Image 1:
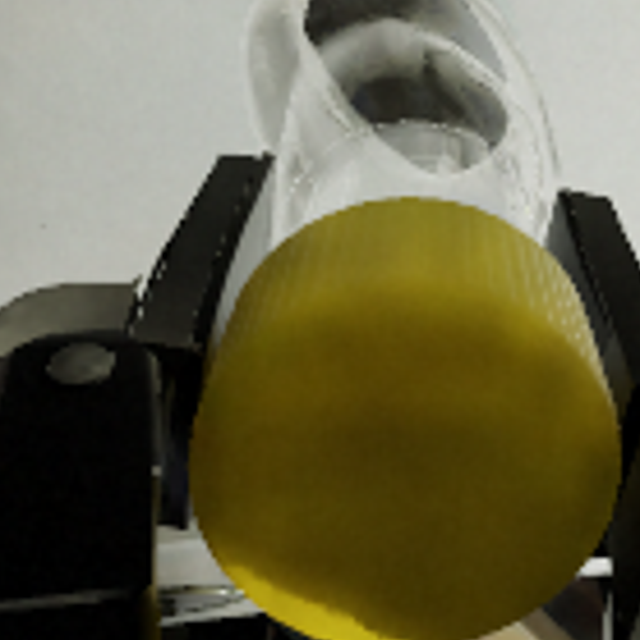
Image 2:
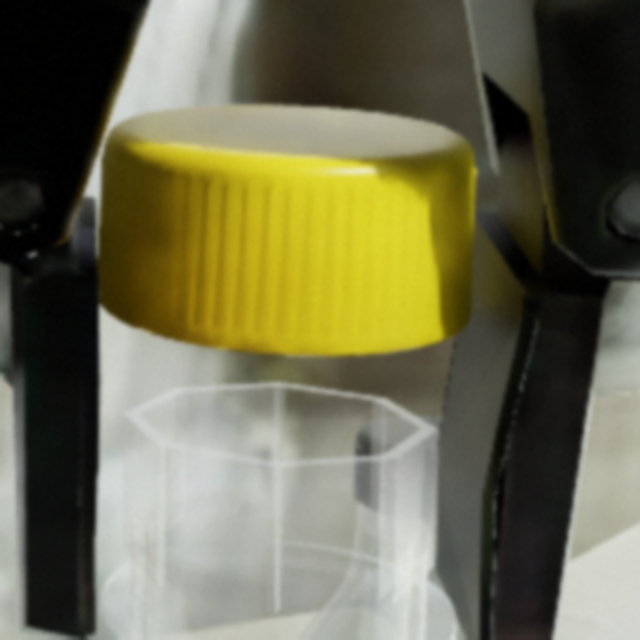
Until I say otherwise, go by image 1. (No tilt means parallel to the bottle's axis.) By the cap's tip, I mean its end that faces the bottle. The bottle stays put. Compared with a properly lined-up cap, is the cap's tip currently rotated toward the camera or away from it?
The tip is rotated 4° toward the camera.
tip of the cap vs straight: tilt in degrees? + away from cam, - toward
-4°
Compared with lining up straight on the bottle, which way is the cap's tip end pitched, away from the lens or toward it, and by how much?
Toward the lens, 4°
